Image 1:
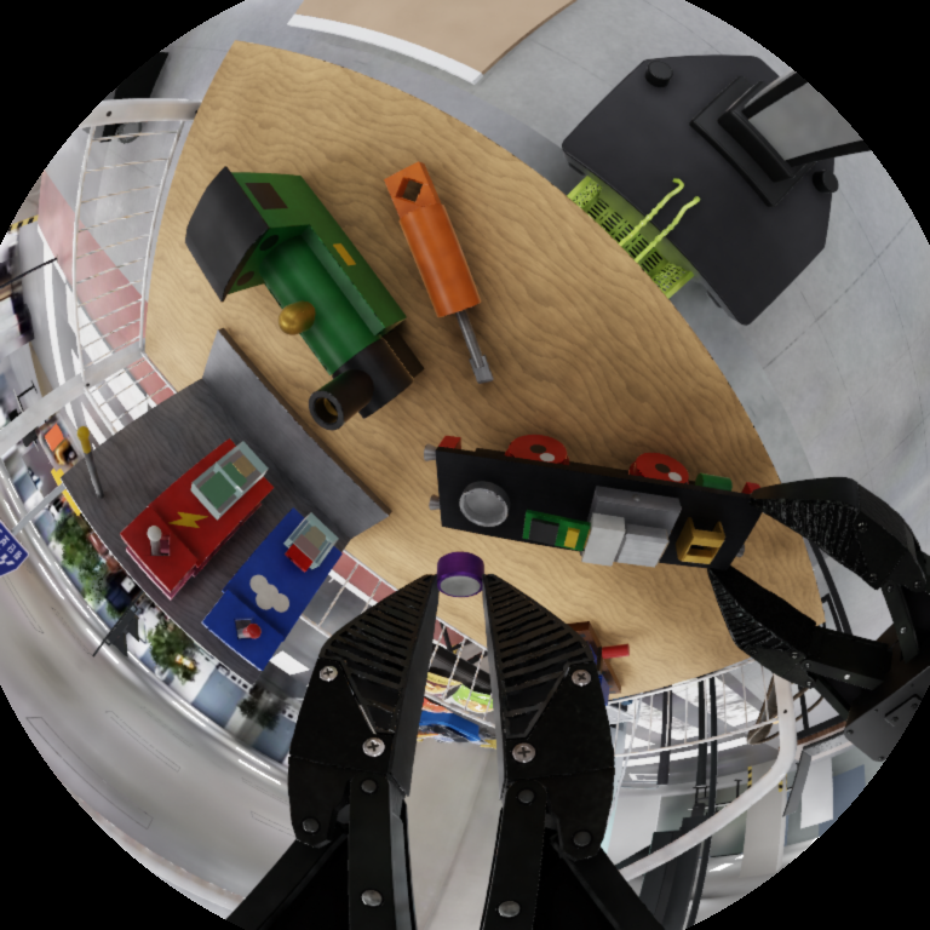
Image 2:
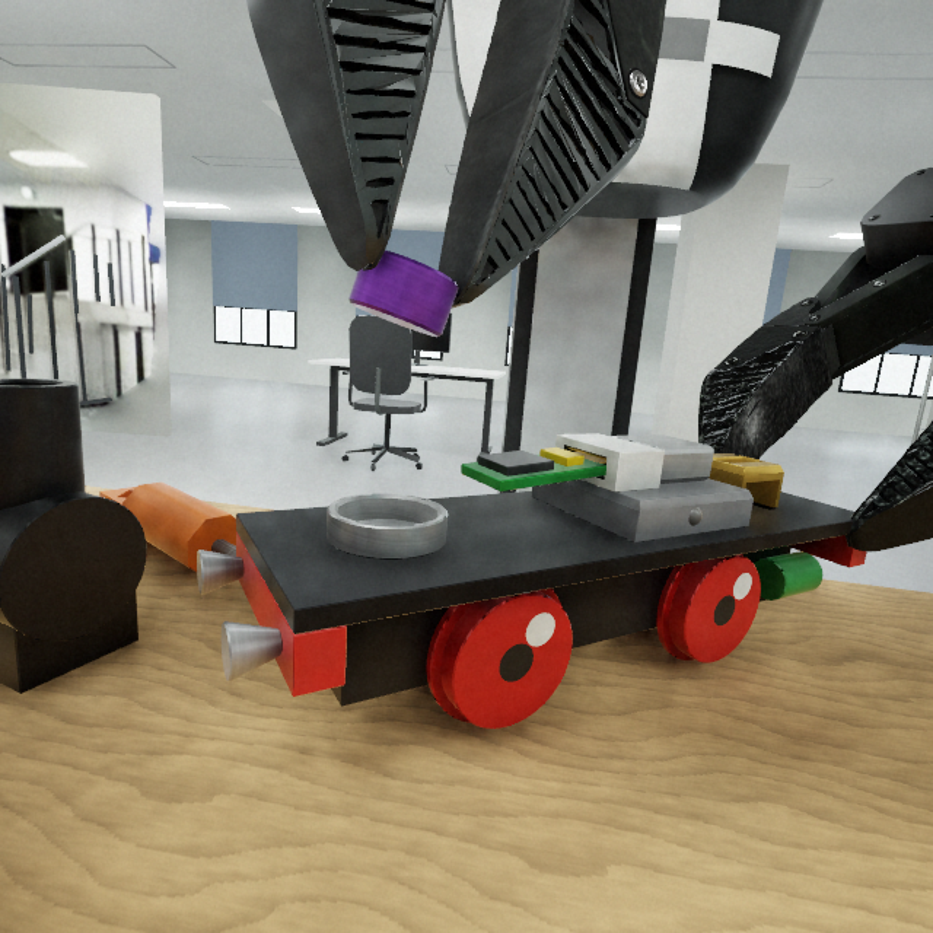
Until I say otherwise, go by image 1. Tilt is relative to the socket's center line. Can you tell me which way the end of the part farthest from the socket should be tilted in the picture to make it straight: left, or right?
Left
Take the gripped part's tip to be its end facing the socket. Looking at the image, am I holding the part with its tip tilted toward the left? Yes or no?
Yes
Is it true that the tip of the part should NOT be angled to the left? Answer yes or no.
yes
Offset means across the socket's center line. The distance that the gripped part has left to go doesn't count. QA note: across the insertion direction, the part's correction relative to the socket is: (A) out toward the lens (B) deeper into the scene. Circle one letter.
B
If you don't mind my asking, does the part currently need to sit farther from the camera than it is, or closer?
farther
